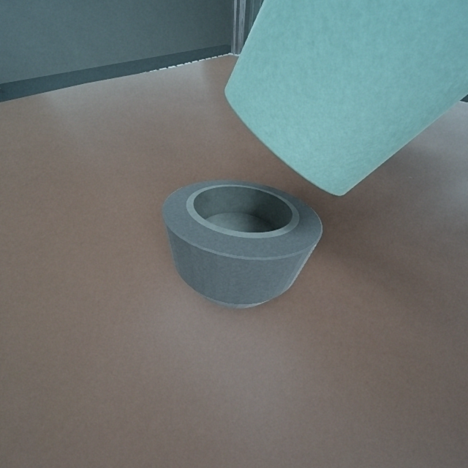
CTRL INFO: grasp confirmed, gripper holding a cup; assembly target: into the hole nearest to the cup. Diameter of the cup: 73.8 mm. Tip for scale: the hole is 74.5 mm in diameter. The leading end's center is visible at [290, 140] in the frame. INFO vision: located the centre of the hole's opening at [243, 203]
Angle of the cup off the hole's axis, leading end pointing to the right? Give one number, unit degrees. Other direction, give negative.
-26.0
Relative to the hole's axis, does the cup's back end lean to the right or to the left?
Right
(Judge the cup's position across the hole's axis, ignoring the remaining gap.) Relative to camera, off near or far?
Near
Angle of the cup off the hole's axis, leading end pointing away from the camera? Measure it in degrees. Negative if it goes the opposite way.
10.5
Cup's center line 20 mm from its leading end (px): [328, 91]
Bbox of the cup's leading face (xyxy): [224, 88, 343, 196]
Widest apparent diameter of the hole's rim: 100 px
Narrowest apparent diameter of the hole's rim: 44 px
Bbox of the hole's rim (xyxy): [193, 186, 292, 232]
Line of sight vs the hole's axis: 65.2 deg
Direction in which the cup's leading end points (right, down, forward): [-0.48, 0.51, 0.71]
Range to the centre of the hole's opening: 11.3 cm
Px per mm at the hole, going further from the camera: 0.6
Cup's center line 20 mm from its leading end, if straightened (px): [306, 83]
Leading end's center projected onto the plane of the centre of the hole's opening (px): [268, 216]
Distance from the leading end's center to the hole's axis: 23.4 mm
